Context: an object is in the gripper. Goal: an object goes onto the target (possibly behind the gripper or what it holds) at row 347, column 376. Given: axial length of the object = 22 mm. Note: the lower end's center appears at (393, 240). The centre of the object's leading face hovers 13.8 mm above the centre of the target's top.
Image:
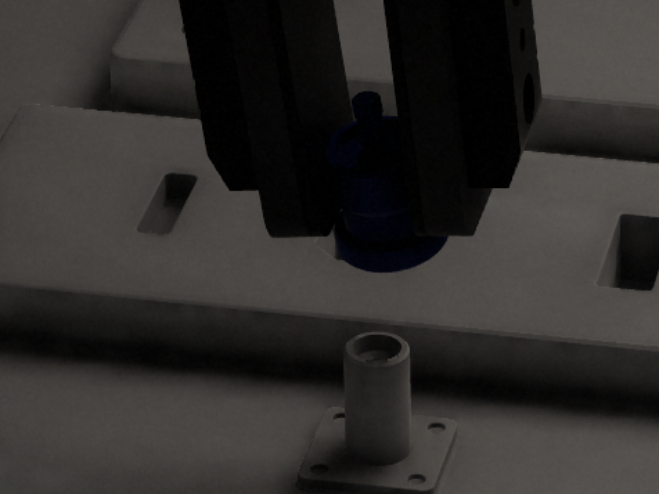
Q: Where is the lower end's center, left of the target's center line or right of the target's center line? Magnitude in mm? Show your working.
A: Lower end at (393, 240), target at (376, 347)
Gap along the axis ≈ 13.8 mm
Pushed straight on, it lands at (395, 335)
Its miss has a component of 18.6 px right
Scale that way ≈ 7.98 px/mm
Offset = 18.6 / 7.98 = 2.3 mm
Final answer: 2.3 mm right
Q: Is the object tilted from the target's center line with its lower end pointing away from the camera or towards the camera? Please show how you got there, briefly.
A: If it were straight, the object would be seen about 60° from end-on
It's seen about 55° from end-on
Its rear end leans 60 - 55 = 5° towards the camera, so its lower end points away from the camera
Final answer: away
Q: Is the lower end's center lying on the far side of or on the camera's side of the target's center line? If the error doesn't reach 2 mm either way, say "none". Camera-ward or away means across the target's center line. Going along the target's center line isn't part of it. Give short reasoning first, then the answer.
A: Lower end at (393, 240), target at (376, 347)
Gap along the axis ≈ 13.8 mm
Pushed straight on, it lands at (395, 335)
Its miss has a component of 11.4 px away from the camera
Scale that way ≈ 4.11 px/mm
Offset = 11.4 / 4.11 = 2.8 mm
Final answer: far side
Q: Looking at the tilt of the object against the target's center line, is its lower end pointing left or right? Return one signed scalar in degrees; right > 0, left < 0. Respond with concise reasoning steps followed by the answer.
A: Lower end at (393, 240)
20 mm back along its center line: (367, 108)
If it were straight, that would be at (391, 98)
The difference has a component of 23.8 px left
At about 8.22 px/mm, that's 23.8 / 8.22 = 2.9 mm
Its rear end leans asin(2.9 / 20) = 8° that way, so its lower end points right
Final answer: +8
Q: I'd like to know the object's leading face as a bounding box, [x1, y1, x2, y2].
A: [337, 206, 450, 275]
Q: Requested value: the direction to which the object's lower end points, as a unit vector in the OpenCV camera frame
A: [0.12, 0.78, 0.61]
